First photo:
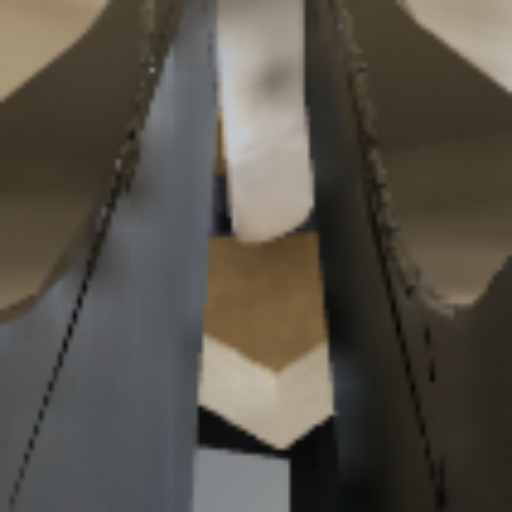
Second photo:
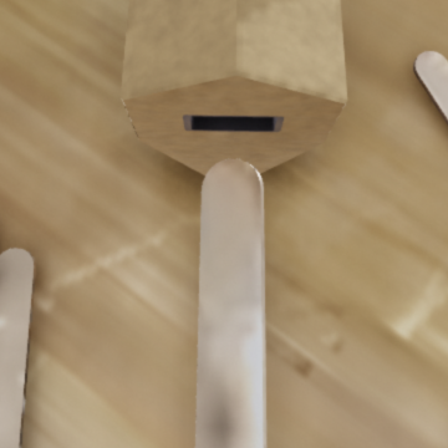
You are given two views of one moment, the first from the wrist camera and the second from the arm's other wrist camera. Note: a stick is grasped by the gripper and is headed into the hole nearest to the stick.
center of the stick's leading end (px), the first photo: (273, 231)
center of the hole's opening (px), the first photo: (272, 202)
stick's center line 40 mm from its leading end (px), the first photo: (263, 62)
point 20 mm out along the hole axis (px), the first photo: (268, 135)
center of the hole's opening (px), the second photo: (233, 123)
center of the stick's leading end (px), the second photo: (232, 159)
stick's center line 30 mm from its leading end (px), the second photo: (231, 366)
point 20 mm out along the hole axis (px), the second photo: (232, 239)
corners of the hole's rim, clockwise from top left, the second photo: (189, 116), (277, 117), (273, 131), (191, 129)
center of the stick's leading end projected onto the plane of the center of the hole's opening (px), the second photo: (233, 109)
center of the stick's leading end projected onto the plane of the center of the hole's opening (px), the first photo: (274, 258)

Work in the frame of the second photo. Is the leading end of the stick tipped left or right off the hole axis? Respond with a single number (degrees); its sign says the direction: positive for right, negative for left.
0

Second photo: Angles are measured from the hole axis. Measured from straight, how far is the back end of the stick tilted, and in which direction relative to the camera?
3°, away from the camera

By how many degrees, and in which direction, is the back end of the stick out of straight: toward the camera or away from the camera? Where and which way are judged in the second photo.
3°, away from the camera

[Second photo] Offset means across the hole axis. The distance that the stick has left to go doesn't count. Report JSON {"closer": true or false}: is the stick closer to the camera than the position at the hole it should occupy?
{"closer": true}

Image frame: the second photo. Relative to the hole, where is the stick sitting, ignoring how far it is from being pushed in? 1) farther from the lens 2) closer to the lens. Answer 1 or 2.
2

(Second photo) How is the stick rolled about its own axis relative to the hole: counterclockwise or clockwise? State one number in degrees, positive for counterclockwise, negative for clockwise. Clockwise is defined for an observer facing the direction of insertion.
+19

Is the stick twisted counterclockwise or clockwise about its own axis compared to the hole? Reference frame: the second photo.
counterclockwise
